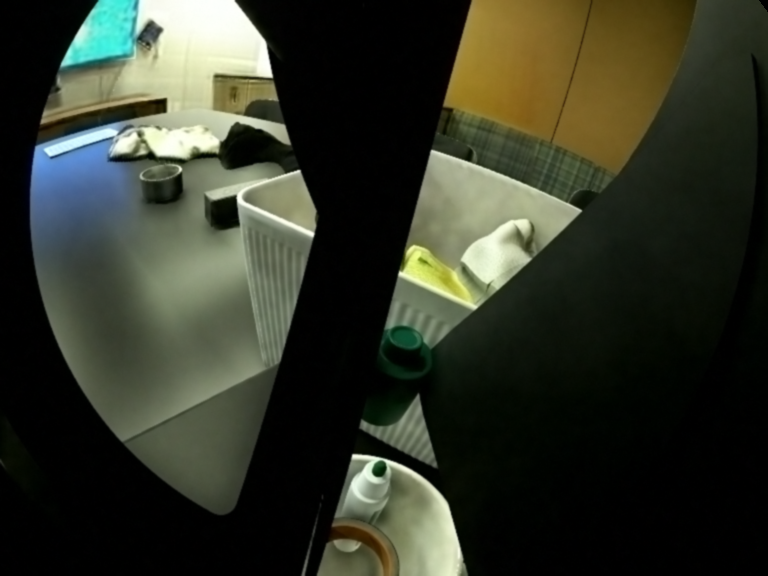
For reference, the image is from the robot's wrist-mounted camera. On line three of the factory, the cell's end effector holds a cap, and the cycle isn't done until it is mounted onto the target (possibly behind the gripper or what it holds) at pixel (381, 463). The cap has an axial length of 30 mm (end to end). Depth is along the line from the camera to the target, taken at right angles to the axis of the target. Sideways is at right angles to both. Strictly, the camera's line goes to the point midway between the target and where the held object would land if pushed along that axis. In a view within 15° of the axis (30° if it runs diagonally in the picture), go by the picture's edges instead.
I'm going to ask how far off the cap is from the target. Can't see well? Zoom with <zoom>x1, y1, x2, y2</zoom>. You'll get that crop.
<zoom>250, 290, 460, 500</zoom>
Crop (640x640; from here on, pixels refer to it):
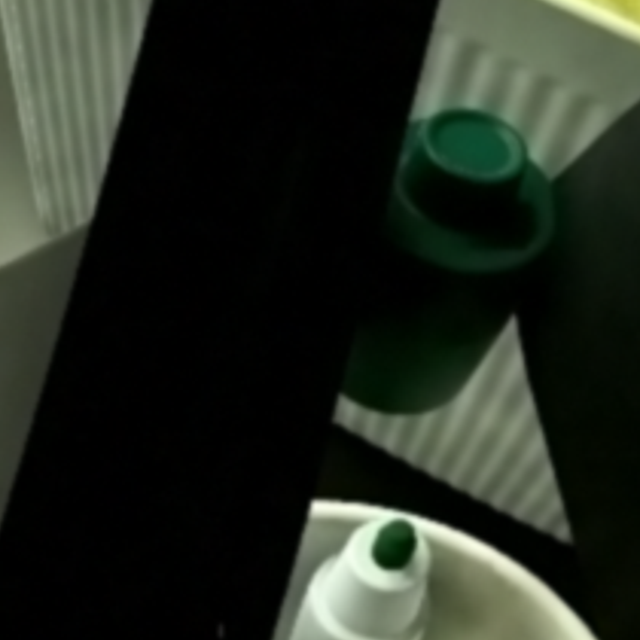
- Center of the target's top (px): [401, 529]
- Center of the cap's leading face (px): [392, 349]
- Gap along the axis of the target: 30.1 mm
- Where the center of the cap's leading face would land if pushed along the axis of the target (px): [346, 473]
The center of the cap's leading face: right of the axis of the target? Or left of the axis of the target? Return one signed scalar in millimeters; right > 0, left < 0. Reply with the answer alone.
-9.2
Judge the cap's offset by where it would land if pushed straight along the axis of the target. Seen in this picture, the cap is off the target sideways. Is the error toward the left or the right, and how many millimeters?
Toward the left, 9.2 mm
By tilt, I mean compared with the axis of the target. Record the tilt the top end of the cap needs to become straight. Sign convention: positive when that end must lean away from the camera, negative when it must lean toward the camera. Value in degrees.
-3.6°
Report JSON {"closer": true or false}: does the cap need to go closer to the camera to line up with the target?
{"closer": true}
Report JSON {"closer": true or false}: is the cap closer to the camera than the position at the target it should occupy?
{"closer": false}
